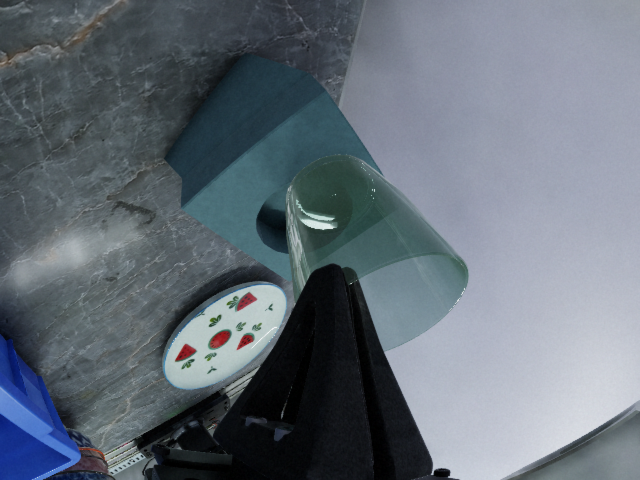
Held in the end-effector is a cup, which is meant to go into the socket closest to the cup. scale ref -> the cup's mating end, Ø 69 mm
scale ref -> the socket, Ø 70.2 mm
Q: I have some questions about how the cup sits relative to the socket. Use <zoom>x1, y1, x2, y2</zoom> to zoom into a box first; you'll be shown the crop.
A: <zoom>210, 30, 530, 350</zoom>
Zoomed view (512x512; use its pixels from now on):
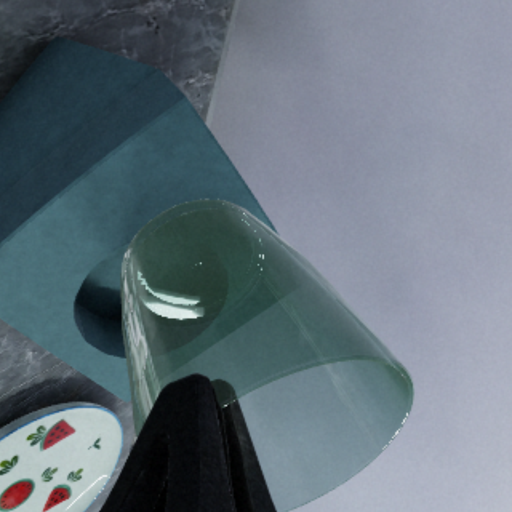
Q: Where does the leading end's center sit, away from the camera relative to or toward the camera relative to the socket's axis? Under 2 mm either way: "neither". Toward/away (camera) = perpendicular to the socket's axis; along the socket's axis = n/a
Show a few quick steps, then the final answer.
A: Leading end at [194, 262], socket at [153, 302]
Gap along the axis ≈ 10.8 mm
Pushed straight in, it lands at [186, 247]
Its miss has a component of 37.0 px toward the camera
Scale that way ≈ 1.75 px/mm
Offset = 37.0 / 1.75 = 21.1 mm
Final answer: Toward
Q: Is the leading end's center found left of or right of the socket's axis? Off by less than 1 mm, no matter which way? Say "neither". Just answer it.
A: Right
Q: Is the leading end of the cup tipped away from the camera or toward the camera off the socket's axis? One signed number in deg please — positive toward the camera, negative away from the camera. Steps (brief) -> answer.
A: If it were straight, the cup would be seen about 42° from end-on
It's seen about 41° from end-on
Its back end leans 42 - 41 = 1° toward the camera, so its leading end points away from the camera
Final answer: -1
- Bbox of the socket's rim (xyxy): [73, 236, 228, 358]
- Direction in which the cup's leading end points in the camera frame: [-0.27, -0.69, 0.67]
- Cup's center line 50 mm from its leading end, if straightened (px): [241, 352]
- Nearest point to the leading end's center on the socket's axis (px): [160, 319]
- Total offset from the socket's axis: 30.8 mm
